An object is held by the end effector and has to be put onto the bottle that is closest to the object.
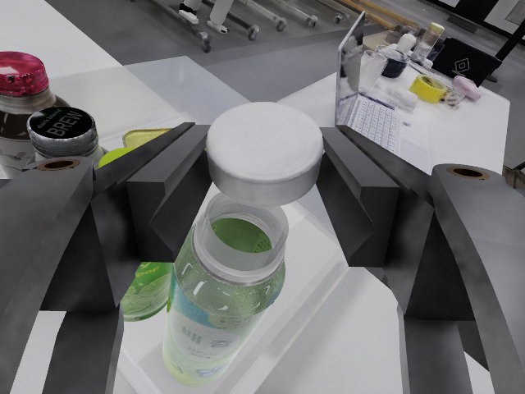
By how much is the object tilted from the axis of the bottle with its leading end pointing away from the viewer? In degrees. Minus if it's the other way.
10
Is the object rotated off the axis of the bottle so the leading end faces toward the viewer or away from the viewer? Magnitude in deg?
Away, 10°
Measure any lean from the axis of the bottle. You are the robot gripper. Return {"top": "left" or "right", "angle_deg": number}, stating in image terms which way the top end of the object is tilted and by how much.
{"top": "left", "angle_deg": 13}
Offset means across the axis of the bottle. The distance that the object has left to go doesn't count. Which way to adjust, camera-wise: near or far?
Near.
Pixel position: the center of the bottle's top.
(248, 218)
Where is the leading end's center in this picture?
(264, 162)
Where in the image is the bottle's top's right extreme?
(288, 233)
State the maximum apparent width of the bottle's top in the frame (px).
86 px
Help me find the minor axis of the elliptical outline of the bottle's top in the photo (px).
66 px
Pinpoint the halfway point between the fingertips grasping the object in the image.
(264, 149)
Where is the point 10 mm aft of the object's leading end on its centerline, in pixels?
(264, 142)
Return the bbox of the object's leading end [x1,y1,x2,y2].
[209, 126, 319, 207]
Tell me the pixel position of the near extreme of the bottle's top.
(235, 253)
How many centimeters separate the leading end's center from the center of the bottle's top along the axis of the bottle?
2.32 cm
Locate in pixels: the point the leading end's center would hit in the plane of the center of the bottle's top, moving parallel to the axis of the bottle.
(249, 203)
